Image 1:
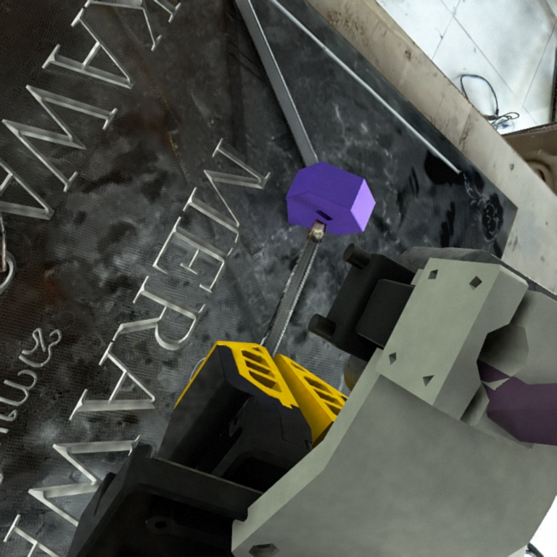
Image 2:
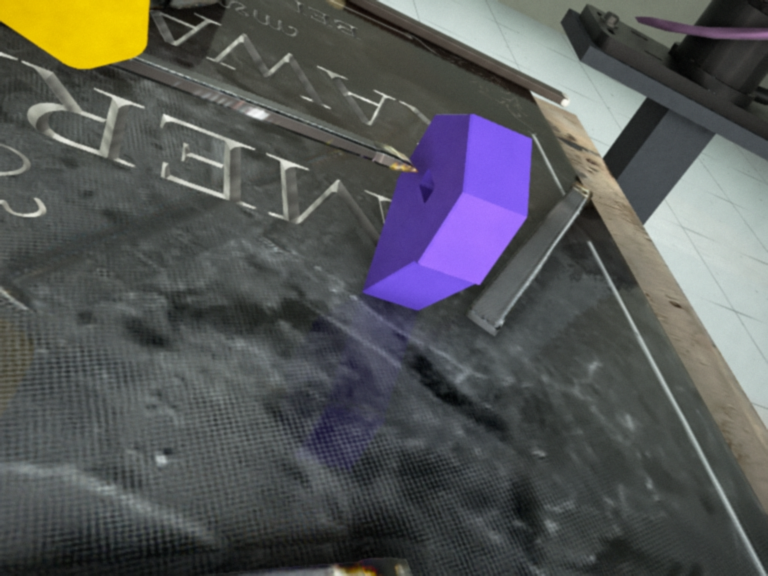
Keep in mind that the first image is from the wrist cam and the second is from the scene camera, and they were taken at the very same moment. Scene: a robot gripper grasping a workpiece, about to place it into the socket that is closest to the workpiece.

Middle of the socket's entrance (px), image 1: [323, 215]
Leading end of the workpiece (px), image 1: [321, 221]
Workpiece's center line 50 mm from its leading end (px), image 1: [280, 318]
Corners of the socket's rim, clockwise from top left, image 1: [314, 211], [320, 209], [333, 219], [327, 220]
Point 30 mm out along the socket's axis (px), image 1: [299, 270]
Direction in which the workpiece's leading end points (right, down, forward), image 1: [0.39, -0.90, 0.21]
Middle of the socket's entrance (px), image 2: [426, 185]
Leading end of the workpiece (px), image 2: [414, 166]
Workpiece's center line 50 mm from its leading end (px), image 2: [208, 88]
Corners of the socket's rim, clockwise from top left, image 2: [429, 167], [435, 187], [424, 204], [418, 184]
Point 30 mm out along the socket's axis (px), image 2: [310, 140]
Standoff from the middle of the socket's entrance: 4.6 mm
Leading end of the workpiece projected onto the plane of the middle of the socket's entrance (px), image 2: [431, 173]
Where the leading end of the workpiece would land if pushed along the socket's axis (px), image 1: [325, 213]
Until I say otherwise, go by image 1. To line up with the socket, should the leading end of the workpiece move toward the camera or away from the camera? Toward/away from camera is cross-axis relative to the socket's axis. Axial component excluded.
Away
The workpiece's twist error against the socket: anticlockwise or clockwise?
The twist error is anticlockwise.
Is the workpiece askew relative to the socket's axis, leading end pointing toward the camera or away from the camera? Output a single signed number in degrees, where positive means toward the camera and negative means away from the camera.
+1
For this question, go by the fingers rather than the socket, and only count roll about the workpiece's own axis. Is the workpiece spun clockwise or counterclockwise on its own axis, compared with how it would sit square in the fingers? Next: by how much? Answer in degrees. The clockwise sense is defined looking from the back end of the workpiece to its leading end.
Counterclockwise, 1 degree
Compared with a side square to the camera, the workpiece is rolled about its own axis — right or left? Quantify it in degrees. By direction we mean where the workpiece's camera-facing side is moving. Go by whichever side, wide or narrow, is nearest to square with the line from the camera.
Unclear from this view: somewhere between 6 degrees left and 25 degrees right. A closer look or another angle would help.
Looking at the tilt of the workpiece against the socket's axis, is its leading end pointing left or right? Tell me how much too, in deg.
Left, 1 degree
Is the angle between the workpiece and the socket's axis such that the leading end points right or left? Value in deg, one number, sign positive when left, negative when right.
+1
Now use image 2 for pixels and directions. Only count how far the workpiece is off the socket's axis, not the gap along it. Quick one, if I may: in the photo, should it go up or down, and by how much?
Down, 3.1 mm
